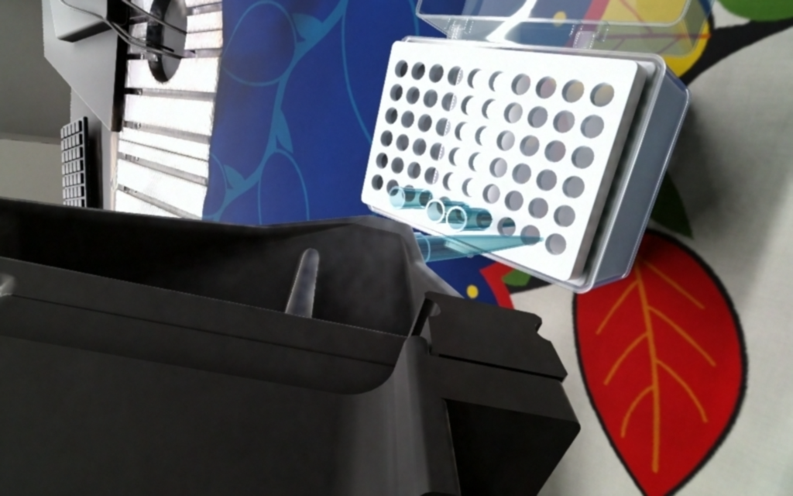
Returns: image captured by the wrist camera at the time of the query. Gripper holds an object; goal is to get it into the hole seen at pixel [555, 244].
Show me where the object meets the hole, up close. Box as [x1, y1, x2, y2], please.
[450, 140, 610, 300]
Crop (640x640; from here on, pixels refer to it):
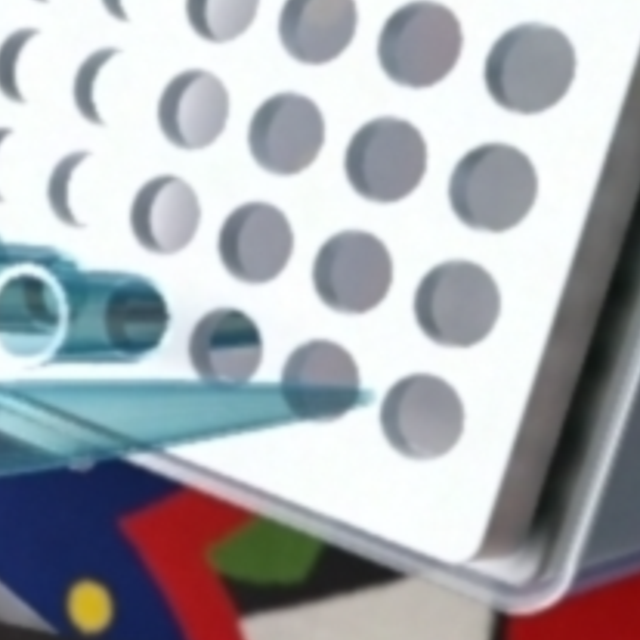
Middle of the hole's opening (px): [421, 417]
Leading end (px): [369, 396]
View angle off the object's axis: 38°
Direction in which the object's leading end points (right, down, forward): [0.81, -0.06, 0.58]
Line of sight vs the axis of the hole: 24°
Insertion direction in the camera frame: [0.67, -0.04, 0.74]
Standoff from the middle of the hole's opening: 17.0 mm
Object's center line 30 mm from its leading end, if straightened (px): [182, 406]
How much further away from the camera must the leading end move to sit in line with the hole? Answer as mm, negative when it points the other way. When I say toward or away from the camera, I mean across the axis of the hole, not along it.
3.2
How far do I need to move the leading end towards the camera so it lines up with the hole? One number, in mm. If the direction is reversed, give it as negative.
-3.2
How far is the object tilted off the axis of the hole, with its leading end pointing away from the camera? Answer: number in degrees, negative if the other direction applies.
-12
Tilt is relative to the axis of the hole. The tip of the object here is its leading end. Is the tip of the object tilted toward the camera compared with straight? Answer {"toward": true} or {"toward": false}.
{"toward": true}
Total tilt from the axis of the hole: 12°
